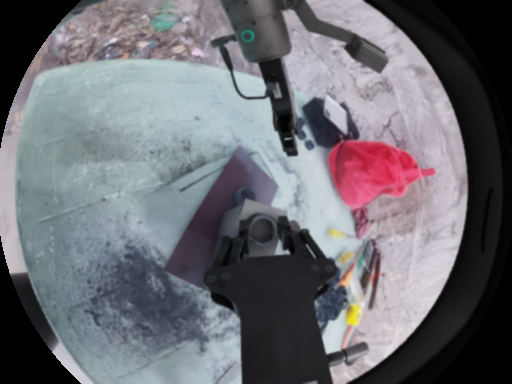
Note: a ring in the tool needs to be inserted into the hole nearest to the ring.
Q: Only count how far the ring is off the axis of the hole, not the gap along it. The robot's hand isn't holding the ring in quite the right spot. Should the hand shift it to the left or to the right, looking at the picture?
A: It should shift it to the left.

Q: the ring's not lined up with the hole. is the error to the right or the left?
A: to the right

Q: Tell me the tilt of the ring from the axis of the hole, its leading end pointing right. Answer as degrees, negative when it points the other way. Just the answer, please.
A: 1

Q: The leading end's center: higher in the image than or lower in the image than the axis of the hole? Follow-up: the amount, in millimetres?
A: 3.9 mm lower

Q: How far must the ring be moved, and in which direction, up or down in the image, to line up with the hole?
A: 3.9 mm up
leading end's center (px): [263, 230]
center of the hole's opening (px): [258, 227]
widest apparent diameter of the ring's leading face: 28 px
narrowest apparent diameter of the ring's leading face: 27 px
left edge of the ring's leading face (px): [249, 230]
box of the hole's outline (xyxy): [243, 212, 273, 242]
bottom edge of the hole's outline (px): [258, 242]
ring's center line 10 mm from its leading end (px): [263, 229]
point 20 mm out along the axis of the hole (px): [259, 224]
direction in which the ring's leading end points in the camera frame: [0.00, 0.33, 0.94]

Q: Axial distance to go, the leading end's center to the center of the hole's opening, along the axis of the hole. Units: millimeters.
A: Can't tell exactly when looking along the axis: probably 0 to 9 mm. A look from the side would settle it.
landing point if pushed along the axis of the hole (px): [263, 230]
